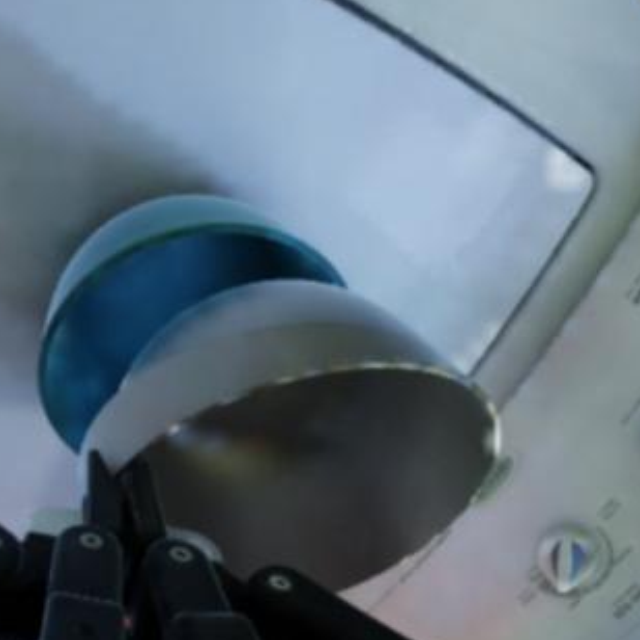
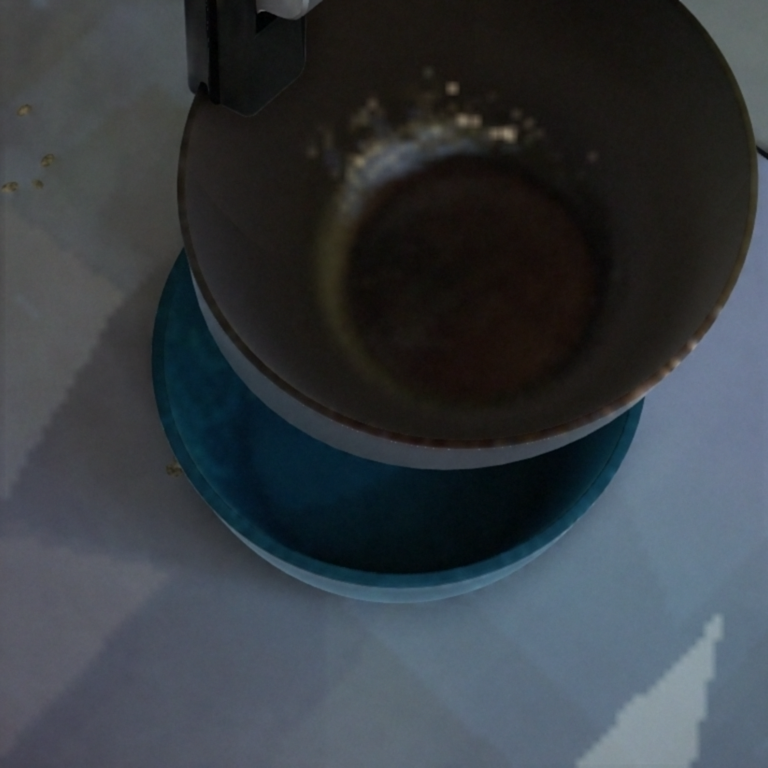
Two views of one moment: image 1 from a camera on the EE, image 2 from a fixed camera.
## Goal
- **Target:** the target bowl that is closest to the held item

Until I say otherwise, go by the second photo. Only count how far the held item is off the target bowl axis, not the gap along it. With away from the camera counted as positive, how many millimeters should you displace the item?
-10.5 mm
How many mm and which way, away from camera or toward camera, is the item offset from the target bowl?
10.5 mm away from the camera.
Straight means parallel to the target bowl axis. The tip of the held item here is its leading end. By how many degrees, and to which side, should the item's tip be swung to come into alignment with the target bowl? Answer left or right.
3 degrees, left
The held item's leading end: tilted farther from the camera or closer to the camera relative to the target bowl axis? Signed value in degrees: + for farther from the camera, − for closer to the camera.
4
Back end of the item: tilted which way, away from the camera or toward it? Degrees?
Toward the camera, 4°
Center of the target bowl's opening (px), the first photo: (205, 373)
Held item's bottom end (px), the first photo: (253, 366)
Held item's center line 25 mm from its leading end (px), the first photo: (273, 422)
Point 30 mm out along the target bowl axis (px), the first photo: (225, 431)
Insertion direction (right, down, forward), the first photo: [-0.25, -0.49, 0.84]
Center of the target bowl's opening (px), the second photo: (399, 346)
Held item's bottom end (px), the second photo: (468, 283)
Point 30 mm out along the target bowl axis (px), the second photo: (400, 291)
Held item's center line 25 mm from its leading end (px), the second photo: (467, 240)
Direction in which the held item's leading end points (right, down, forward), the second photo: [0.06, 0.32, 0.95]
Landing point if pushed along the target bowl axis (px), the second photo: (466, 310)
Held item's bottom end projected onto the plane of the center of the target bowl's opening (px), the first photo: (242, 339)
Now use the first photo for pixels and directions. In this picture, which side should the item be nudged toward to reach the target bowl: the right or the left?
It should be nudged toward the left.
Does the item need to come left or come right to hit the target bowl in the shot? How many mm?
Left, 16.4 mm
